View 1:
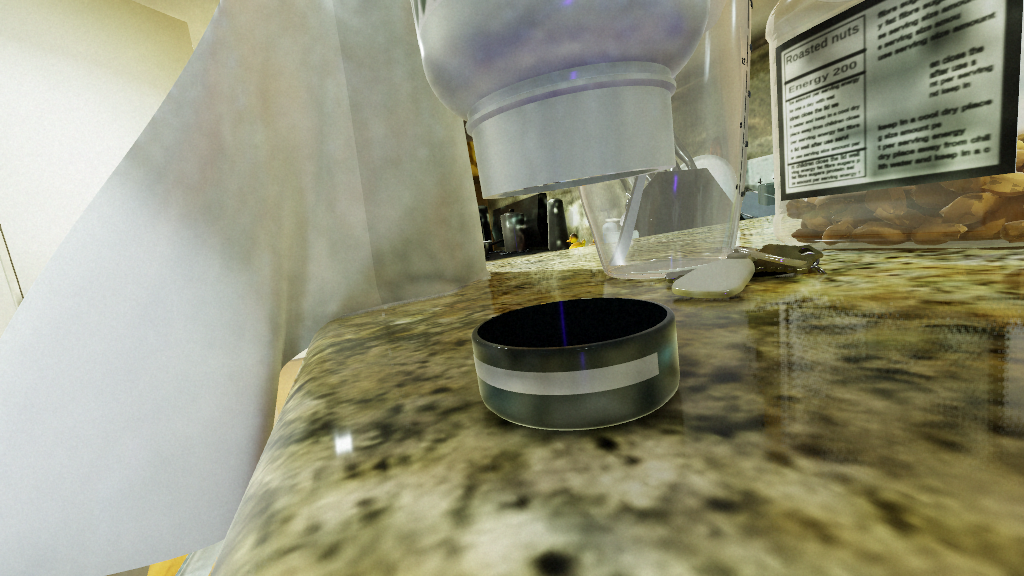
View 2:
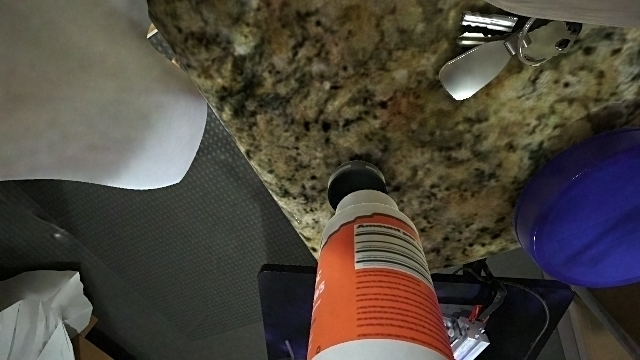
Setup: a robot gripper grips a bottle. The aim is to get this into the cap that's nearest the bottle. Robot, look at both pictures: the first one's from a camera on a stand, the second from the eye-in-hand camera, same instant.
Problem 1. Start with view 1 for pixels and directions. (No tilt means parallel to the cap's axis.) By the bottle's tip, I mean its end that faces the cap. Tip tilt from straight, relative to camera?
3° away from the camera.
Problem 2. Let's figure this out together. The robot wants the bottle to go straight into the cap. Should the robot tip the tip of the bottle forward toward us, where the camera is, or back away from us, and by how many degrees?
Forward toward us, 3 degrees.
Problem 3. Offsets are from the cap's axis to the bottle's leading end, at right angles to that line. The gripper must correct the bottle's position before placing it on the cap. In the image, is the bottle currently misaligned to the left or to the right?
To the right
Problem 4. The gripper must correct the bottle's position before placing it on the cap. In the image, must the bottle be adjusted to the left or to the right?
To the left
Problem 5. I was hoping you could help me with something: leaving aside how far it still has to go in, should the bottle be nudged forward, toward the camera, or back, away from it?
forward
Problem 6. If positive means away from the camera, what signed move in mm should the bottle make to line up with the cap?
-2.6 mm
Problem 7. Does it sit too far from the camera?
Yes.
